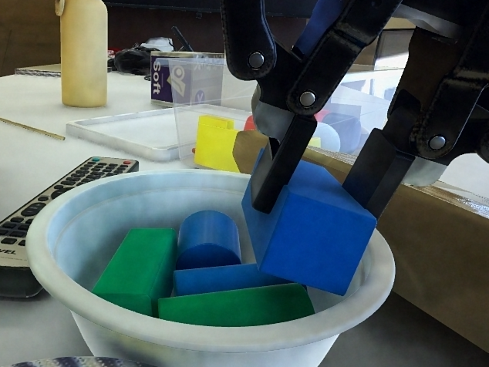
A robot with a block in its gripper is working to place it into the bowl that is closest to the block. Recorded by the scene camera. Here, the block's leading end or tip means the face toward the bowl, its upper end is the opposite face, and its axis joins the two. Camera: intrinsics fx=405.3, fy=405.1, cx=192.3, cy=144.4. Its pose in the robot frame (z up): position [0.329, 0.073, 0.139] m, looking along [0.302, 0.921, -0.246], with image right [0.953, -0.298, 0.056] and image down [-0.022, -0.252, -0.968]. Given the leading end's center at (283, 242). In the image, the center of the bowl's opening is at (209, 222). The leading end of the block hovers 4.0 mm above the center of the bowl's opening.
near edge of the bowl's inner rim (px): (180, 321)

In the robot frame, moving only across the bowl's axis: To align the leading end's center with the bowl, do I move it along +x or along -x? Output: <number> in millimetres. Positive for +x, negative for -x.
-20
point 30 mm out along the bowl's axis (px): (214, 159)

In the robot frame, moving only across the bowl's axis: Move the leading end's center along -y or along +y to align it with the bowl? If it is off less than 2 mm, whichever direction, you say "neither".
+y
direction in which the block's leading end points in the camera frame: [-0.30, 0.93, 0.23]

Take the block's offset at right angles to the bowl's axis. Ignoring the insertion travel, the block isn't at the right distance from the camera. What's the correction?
Move it farther from the camera.

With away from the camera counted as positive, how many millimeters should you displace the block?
19 mm
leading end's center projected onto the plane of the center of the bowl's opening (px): (282, 251)

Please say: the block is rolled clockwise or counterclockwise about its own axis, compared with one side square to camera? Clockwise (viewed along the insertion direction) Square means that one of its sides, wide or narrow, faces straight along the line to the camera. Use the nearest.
counterclockwise
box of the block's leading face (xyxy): [240, 203, 344, 298]

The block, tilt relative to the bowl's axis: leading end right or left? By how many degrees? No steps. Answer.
left, 14°

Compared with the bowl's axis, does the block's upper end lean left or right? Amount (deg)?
right, 14°
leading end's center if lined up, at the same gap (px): (210, 214)

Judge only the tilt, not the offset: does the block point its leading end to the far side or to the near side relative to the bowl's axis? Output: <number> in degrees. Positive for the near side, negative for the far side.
3

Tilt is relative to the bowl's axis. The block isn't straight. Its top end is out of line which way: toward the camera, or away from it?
away

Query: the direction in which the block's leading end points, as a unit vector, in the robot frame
[-0.24, 0.07, -0.97]

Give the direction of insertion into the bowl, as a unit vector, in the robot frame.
[0.00, 0.00, -1.00]

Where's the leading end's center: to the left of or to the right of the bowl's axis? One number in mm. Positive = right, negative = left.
32

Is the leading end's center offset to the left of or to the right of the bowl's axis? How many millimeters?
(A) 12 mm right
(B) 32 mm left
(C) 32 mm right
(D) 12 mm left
C

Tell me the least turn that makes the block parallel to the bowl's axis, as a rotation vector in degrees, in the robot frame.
[-4, -14, 0]
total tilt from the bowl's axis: 14°
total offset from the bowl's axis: 37 mm
